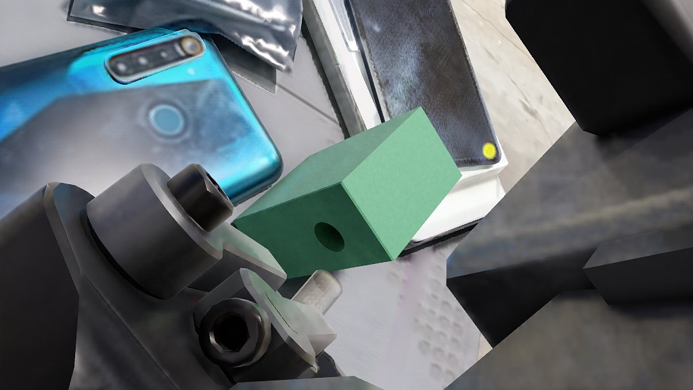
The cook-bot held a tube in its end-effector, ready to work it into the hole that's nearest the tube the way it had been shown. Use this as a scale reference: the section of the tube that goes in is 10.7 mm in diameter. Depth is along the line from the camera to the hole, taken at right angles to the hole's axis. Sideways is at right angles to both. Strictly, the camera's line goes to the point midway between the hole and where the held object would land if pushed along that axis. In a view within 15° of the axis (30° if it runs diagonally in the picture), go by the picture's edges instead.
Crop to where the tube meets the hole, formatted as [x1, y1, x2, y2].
[290, 200, 410, 320]
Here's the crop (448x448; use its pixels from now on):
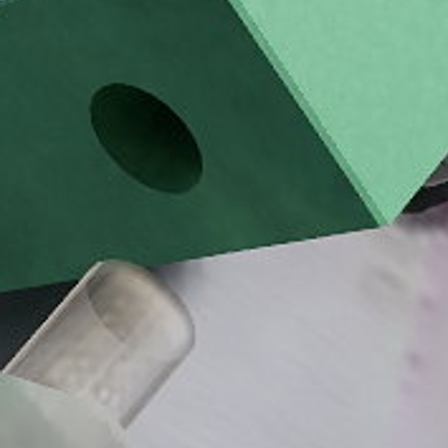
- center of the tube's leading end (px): (140, 310)
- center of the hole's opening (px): (145, 139)
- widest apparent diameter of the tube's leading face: 130 px
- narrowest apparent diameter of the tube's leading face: 74 px
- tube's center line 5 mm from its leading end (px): (107, 350)
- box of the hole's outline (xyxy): [90, 83, 202, 193]
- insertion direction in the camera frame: [0.55, -0.55, 0.62]
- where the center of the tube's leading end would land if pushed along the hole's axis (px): (229, 211)
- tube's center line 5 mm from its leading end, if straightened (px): (105, 350)
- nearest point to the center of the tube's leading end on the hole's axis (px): (53, 234)

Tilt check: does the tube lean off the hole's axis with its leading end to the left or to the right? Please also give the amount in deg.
1° left

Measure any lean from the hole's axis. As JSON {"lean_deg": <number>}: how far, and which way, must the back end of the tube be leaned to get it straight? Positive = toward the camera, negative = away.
{"lean_deg": -4}

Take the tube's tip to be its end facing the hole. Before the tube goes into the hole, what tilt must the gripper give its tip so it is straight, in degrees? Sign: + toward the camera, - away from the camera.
+4°

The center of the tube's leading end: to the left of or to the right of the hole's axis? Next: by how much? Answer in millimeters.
9.6 mm right
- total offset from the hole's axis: 9.6 mm
